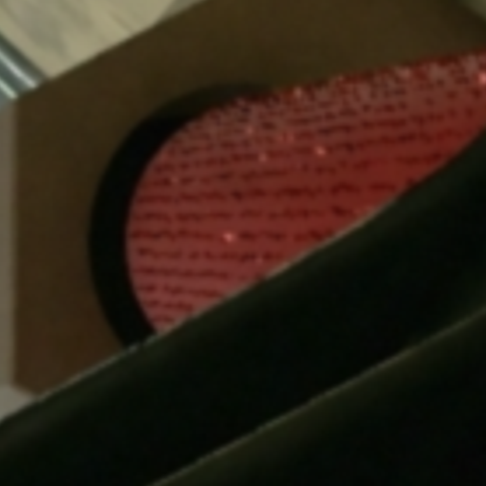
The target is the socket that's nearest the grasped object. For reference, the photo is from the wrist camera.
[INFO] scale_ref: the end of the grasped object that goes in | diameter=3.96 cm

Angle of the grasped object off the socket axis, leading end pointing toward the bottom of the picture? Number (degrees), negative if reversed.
-5

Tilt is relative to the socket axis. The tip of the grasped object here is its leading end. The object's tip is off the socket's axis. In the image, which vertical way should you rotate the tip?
Down
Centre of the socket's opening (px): [250, 244]
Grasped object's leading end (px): [260, 240]
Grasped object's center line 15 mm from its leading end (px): [296, 240]
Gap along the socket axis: 2.3 mm
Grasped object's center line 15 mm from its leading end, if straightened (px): [295, 230]
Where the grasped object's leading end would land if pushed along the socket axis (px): [255, 242]
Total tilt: 5°
